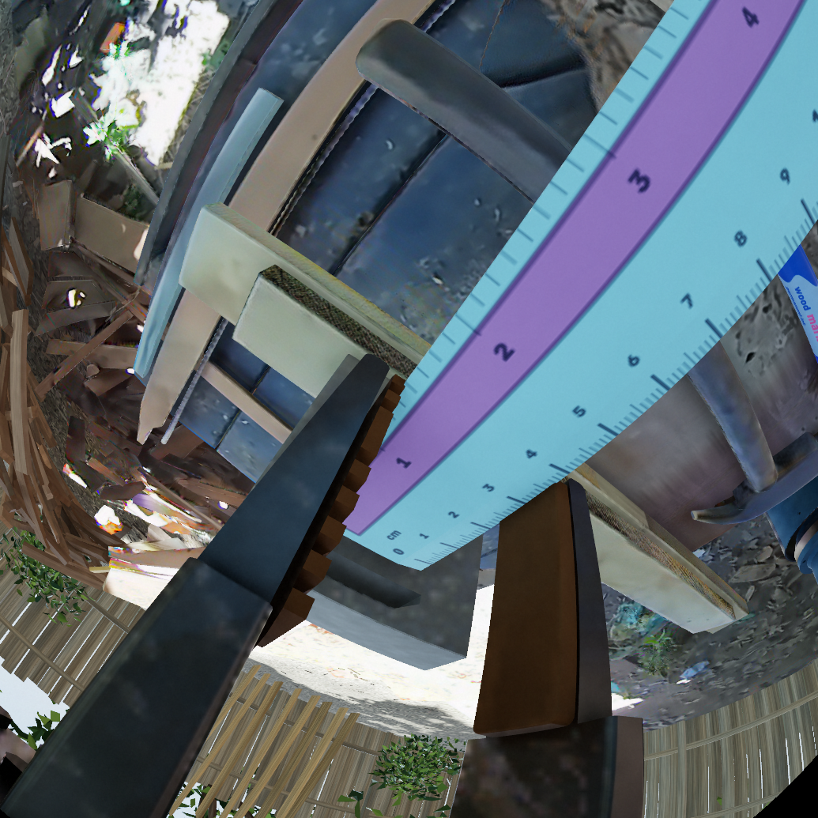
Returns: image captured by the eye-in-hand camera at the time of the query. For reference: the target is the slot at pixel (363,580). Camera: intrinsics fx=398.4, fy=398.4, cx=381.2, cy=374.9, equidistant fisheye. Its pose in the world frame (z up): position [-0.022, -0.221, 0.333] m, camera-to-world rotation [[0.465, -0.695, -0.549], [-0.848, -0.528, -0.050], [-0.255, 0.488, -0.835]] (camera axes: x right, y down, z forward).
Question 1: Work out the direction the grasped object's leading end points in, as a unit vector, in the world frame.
[-1.00, 0.00, -0.08]
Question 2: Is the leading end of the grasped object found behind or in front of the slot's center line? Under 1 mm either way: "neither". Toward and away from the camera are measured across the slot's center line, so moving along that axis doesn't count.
in front
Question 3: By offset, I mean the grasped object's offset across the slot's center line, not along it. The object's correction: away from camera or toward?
Away from the camera.
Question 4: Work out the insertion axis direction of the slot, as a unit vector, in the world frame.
[-1.00, 0.00, 0.00]
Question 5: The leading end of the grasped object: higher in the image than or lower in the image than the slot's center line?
higher
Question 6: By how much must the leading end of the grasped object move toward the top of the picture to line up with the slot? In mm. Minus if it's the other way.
-7
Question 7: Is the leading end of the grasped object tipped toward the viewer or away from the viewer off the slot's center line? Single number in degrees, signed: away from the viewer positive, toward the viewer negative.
4.3
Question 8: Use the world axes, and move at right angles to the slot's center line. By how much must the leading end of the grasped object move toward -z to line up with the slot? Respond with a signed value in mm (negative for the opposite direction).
2
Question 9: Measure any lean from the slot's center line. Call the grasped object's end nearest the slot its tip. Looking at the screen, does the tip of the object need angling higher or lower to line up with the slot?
Lower
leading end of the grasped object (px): [365, 543]
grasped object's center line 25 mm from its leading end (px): [425, 493]
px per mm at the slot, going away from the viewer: 3.2
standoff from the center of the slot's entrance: 19 mm
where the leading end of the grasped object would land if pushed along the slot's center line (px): [333, 571]
